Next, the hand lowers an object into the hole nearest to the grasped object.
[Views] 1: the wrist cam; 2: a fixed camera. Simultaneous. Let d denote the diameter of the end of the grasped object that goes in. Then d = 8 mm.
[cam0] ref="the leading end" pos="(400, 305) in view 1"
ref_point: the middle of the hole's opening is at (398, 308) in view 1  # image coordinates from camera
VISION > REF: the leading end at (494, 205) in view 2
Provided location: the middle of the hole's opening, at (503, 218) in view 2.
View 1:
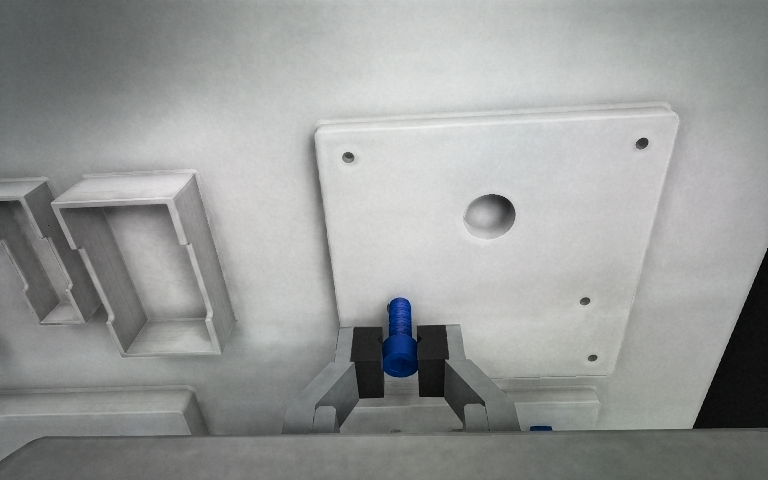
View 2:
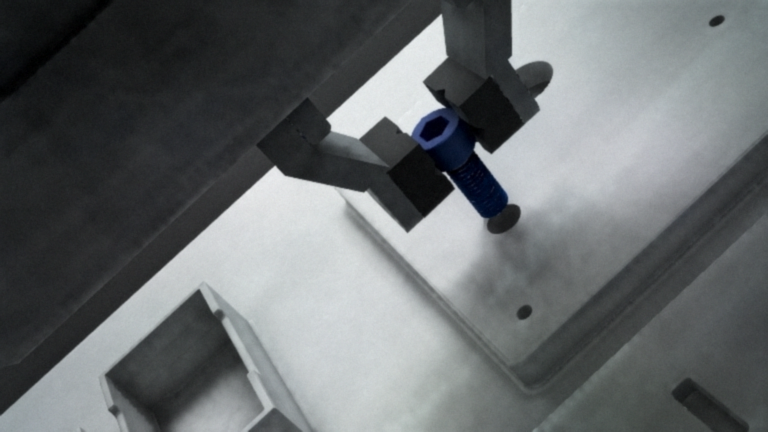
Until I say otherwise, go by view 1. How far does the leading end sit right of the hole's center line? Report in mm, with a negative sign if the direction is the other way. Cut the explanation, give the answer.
0.6
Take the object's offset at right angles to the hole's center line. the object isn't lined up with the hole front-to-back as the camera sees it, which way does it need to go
back, away from the camera
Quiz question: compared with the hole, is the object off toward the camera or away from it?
Toward it
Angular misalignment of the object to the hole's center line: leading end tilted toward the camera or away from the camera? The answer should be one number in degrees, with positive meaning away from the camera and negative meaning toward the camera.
-4
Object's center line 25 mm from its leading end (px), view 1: (400, 357)
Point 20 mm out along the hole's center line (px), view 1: (399, 346)
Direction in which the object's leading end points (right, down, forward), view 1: [0.02, -0.58, 0.81]
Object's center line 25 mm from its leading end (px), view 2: (441, 137)
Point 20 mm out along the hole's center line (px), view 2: (459, 162)
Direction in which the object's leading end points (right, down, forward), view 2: [0.53, 0.60, 0.60]
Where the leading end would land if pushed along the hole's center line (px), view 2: (498, 211)
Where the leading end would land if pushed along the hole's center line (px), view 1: (400, 301)
